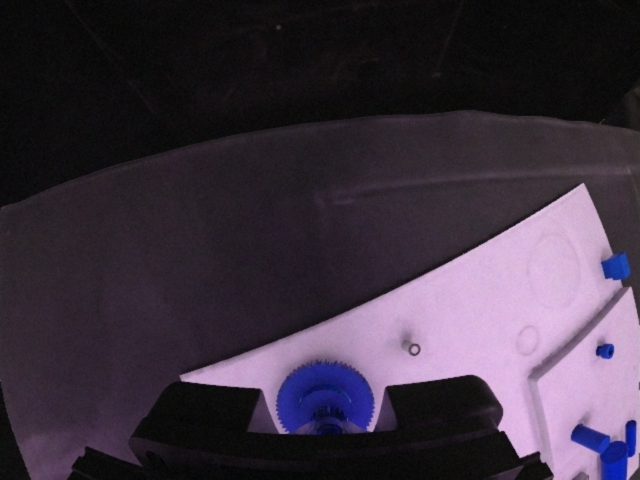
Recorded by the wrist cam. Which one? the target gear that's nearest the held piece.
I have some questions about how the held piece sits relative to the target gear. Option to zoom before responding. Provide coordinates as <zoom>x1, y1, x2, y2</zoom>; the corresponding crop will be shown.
<zoom>290, 360, 400, 470</zoom>
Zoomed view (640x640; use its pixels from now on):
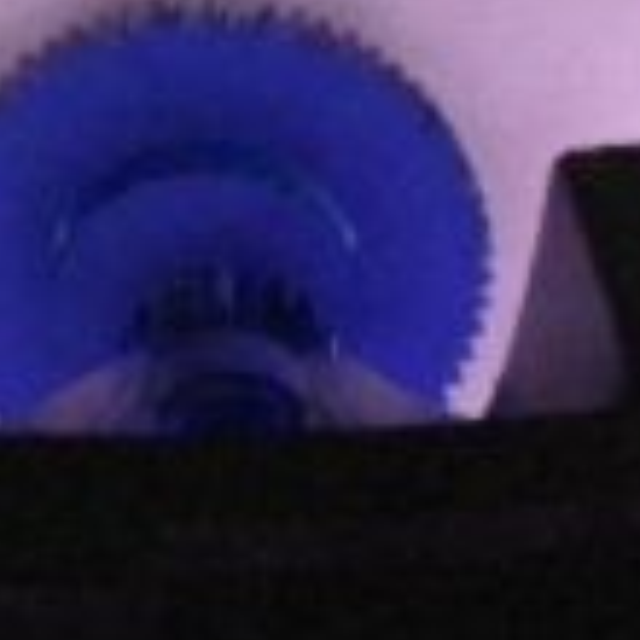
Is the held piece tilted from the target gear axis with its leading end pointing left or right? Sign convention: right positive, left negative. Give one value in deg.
-1
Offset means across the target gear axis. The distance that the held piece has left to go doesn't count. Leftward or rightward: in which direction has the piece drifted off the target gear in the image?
Rightward
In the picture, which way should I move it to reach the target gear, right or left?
left
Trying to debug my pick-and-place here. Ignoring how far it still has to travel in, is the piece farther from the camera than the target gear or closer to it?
Farther
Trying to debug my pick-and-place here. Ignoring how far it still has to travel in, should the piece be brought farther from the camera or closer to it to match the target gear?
Closer
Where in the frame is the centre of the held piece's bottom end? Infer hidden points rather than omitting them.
(226, 354)
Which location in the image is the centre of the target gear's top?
(205, 317)
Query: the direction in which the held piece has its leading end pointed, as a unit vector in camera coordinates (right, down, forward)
[0.01, 0.18, 0.98]
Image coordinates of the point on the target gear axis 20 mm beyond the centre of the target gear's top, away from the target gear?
(204, 395)
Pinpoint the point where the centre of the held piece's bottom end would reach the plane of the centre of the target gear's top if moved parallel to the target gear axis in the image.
(225, 349)
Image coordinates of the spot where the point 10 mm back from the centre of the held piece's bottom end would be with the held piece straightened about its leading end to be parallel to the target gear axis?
(226, 394)
